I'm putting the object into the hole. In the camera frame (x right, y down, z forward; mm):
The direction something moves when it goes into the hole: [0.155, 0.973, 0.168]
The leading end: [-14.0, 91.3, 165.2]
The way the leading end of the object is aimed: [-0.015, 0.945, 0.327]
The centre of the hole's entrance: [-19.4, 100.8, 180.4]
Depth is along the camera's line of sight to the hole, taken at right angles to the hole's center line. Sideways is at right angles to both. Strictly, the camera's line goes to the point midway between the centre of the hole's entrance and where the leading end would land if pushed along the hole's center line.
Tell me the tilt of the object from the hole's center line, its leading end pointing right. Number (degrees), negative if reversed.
-7
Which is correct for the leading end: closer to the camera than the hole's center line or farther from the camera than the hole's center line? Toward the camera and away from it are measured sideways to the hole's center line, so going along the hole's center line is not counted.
Closer
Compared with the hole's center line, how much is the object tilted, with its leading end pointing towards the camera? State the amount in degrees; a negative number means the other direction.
-11
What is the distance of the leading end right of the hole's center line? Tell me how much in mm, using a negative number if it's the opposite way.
+4
